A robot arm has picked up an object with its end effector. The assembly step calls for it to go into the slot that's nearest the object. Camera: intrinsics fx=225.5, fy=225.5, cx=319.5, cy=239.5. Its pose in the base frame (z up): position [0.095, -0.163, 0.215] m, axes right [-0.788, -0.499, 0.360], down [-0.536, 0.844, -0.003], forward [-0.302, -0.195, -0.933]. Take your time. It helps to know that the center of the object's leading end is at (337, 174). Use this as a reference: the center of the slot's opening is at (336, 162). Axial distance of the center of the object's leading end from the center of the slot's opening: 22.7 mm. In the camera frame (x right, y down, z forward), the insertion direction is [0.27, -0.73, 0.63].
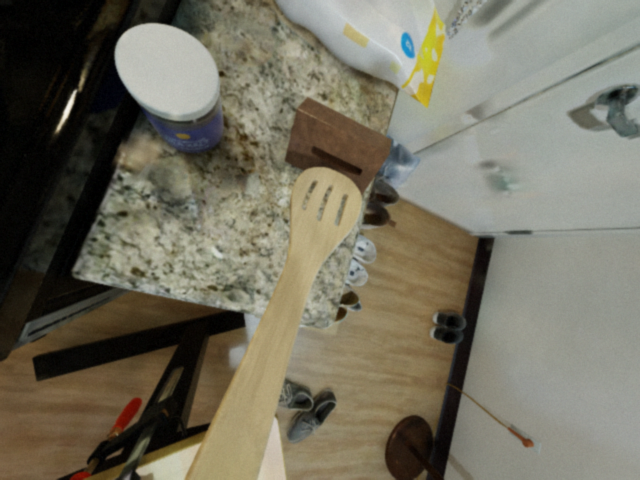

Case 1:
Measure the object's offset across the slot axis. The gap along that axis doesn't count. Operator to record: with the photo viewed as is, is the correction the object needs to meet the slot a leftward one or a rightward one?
Leftward
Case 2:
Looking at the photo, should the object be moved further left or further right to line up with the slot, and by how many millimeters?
Further left, 5.5 mm
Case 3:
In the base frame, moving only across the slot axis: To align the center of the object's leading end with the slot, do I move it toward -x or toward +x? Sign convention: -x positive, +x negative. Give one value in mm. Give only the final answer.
-4.3
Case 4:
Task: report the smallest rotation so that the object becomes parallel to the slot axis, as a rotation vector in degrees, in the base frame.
[-4, 0, 1]
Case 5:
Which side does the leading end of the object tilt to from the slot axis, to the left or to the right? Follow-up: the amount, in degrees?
Left, 0.8°
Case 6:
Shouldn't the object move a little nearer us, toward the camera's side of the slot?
No
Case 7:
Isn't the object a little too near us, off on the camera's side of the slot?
Yes
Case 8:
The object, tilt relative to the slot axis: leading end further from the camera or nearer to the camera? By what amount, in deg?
Further, 4.4°
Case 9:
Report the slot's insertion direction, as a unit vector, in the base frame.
[-0.01, -0.87, -0.49]
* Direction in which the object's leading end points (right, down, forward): [0.24, -0.69, 0.68]
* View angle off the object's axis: 30.1°
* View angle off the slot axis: 32.1°
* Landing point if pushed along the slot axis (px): (342, 161)
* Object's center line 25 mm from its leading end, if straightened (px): (331, 189)
